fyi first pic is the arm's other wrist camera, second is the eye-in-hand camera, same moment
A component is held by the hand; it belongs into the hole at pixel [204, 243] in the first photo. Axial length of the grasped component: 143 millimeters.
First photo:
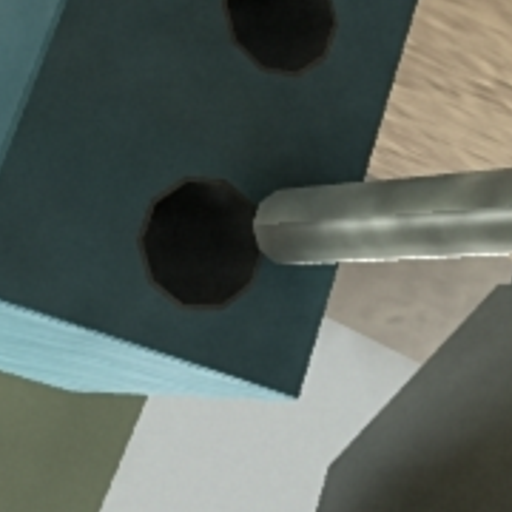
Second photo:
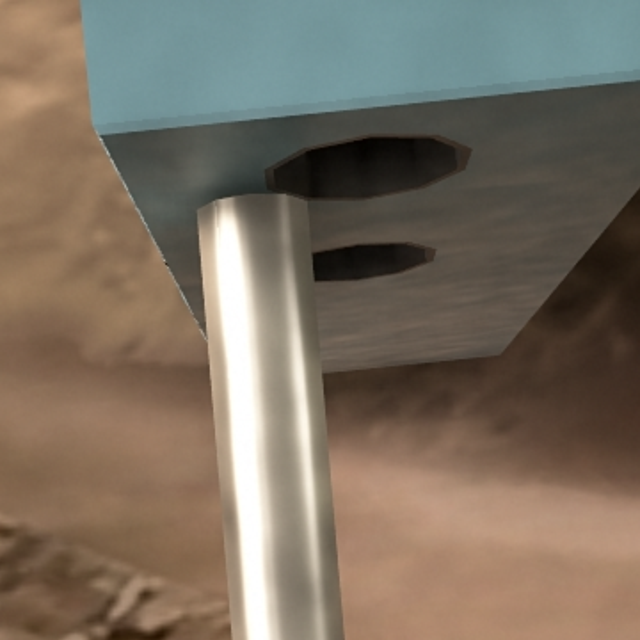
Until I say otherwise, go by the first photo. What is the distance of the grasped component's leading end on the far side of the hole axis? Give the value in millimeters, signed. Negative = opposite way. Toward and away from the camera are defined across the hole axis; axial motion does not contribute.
10.3
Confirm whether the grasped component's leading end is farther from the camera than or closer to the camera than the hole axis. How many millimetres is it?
10.3 mm farther
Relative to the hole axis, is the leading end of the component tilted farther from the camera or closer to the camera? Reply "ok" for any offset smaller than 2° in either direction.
ok
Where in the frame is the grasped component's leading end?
[286, 227]
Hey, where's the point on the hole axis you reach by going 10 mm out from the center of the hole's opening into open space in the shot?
[255, 240]
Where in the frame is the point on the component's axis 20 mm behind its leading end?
[398, 219]
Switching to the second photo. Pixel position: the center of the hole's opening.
[367, 169]
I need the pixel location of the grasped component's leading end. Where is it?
[253, 210]
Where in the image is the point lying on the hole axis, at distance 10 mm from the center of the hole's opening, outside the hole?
[381, 302]
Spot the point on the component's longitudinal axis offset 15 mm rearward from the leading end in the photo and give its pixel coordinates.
[268, 400]
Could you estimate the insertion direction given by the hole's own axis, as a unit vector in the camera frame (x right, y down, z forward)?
[-0.10, -0.99, 0.04]
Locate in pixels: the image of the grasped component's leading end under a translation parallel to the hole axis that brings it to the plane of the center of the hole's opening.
[252, 202]
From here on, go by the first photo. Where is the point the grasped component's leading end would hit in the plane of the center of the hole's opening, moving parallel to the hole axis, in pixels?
[283, 227]
